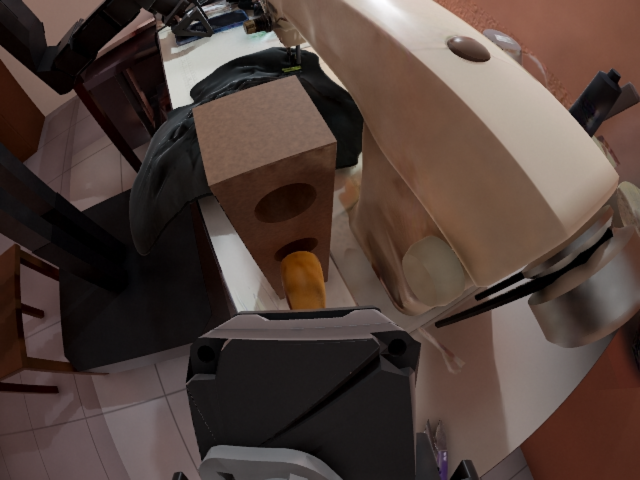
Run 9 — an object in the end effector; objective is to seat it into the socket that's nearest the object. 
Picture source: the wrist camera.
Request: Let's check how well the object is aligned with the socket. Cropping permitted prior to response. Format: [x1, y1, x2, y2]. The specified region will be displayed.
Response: [240, 200, 360, 320]
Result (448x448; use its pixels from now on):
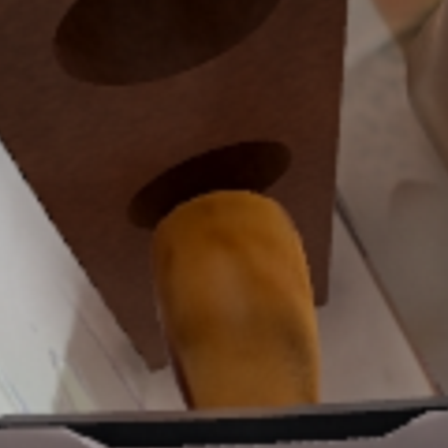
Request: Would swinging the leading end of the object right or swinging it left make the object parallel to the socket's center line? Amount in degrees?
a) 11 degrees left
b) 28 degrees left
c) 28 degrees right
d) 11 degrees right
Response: a
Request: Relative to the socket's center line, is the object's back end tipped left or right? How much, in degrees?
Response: Left, 11 degrees
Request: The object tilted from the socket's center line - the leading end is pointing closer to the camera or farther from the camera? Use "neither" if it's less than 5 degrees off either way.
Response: neither
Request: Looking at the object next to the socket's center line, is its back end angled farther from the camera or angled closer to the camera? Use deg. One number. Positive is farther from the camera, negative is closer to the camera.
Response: -1
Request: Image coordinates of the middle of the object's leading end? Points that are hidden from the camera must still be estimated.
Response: (216, 203)
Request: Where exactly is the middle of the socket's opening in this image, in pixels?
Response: (209, 187)
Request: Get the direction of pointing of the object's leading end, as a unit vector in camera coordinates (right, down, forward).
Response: [-0.20, -0.90, 0.38]
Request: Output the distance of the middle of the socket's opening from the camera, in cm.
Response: 19.1 cm
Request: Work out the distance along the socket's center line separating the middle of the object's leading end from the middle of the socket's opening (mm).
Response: 4 mm
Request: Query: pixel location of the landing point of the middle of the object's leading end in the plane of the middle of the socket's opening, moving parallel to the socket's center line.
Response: (207, 182)
